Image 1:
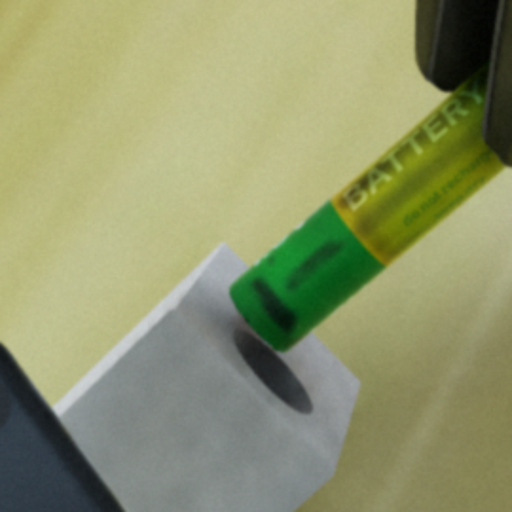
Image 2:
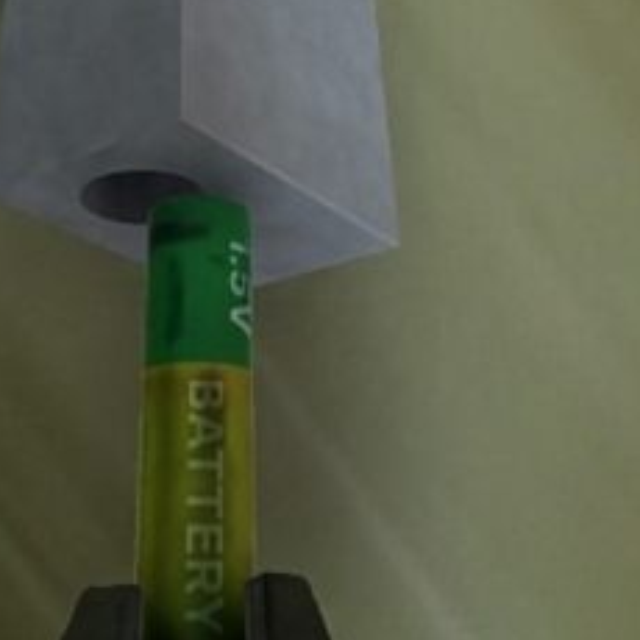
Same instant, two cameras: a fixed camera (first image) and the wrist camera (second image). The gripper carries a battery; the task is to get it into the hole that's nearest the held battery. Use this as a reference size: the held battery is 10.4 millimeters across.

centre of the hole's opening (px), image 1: (273, 371)
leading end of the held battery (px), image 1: (255, 321)
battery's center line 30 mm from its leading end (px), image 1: (452, 152)
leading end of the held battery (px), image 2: (199, 210)
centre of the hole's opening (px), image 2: (143, 198)
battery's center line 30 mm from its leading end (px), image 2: (195, 538)
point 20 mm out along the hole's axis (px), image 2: (137, 396)
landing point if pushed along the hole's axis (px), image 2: (199, 192)
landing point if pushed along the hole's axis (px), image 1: (242, 333)
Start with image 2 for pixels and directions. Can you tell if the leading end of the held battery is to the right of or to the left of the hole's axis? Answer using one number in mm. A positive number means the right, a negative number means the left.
5.7
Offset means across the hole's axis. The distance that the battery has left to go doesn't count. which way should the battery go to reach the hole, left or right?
left
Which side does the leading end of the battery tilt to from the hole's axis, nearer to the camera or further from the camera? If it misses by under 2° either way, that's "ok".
nearer
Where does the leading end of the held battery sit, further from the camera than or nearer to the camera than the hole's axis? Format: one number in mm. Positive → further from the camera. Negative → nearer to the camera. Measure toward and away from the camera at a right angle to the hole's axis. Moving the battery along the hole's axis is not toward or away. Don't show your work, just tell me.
-1.8
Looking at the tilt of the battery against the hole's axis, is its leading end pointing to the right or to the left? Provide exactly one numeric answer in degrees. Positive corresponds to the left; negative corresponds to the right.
0
